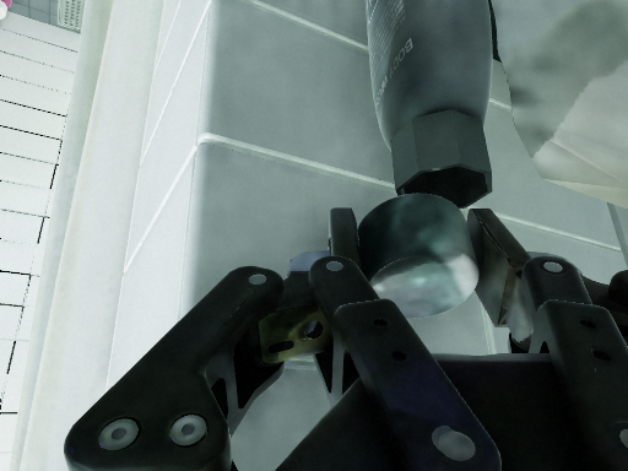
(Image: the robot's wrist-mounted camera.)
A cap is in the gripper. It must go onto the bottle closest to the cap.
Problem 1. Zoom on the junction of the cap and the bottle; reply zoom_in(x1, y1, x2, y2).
zoom_in(310, 120, 560, 370)
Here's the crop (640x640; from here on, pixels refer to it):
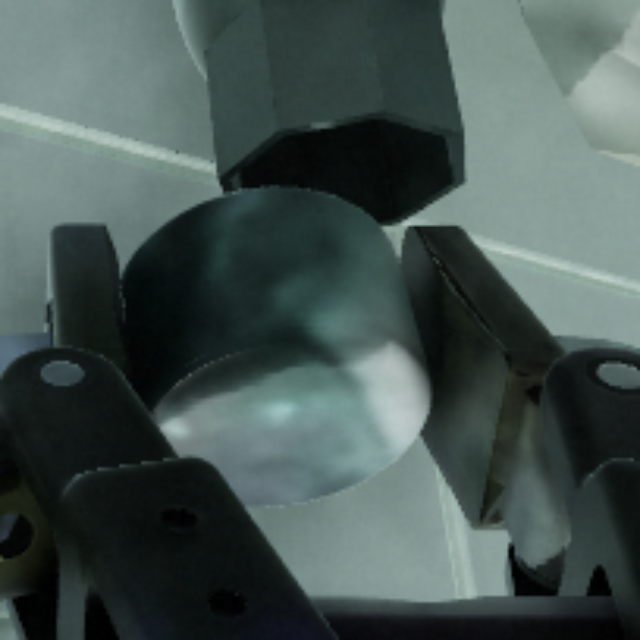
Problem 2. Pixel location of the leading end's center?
(253, 282)
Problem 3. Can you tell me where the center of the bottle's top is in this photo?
(344, 181)
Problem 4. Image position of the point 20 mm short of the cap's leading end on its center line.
(277, 407)
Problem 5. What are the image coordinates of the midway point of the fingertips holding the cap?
(248, 285)
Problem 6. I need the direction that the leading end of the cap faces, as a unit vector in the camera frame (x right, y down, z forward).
[-0.01, -0.75, 0.66]
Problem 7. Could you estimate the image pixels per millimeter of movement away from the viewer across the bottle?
3.8
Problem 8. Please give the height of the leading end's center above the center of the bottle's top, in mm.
9 mm
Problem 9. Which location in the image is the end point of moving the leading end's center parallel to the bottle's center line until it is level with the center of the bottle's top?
(246, 220)
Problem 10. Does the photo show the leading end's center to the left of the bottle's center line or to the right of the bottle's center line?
Left
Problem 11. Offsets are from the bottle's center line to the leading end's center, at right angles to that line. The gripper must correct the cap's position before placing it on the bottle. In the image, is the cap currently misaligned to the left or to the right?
To the left
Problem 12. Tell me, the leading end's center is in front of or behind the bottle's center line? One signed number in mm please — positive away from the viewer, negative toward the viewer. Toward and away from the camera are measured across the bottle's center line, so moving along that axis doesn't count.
7
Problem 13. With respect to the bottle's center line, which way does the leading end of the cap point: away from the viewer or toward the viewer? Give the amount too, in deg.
Away, 16.4°
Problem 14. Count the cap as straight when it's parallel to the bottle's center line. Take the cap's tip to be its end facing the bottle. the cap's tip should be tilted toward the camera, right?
yes
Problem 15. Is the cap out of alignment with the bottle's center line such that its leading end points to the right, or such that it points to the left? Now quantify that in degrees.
Left, 3.8°
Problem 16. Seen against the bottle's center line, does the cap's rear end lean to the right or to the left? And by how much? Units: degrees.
Right, 3.8°
